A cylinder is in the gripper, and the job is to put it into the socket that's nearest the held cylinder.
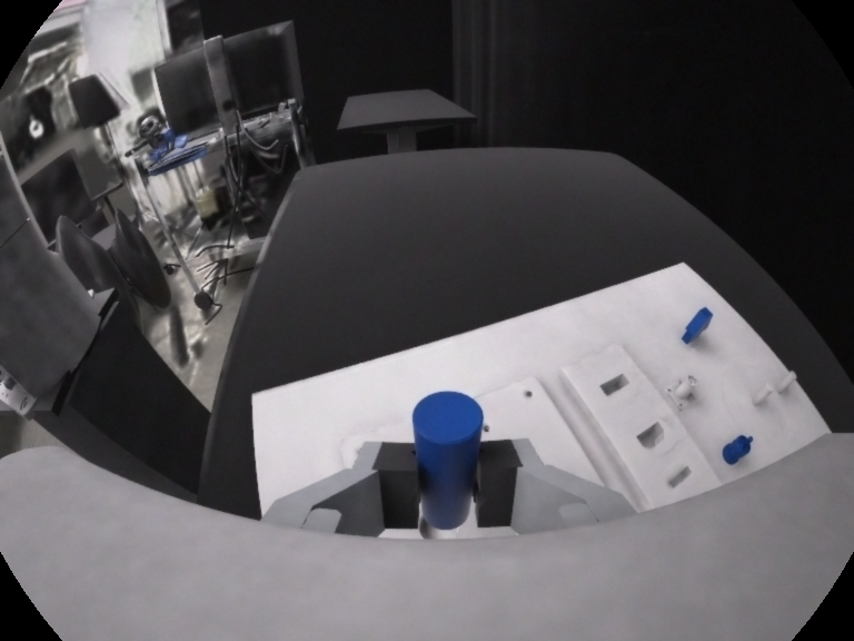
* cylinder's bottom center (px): (445, 509)
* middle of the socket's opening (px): (438, 525)
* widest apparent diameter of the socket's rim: 39 px
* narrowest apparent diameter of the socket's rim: 36 px
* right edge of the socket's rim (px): (458, 525)
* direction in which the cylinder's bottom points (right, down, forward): [0.03, 0.84, 0.54]
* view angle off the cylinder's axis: 25°
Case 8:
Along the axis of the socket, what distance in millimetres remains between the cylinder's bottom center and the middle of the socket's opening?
Unclear when looking along the axis: probably 32 to 48 mm. A look from the side would help.
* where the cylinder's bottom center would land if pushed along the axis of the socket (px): (444, 525)
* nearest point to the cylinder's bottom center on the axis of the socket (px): (438, 509)
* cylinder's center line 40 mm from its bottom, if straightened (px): (448, 473)
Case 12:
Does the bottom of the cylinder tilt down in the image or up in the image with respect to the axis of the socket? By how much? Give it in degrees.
down, 13°
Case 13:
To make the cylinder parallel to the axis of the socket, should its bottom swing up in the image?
yes
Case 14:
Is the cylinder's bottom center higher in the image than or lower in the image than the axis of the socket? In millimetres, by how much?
lower, 0.1 mm
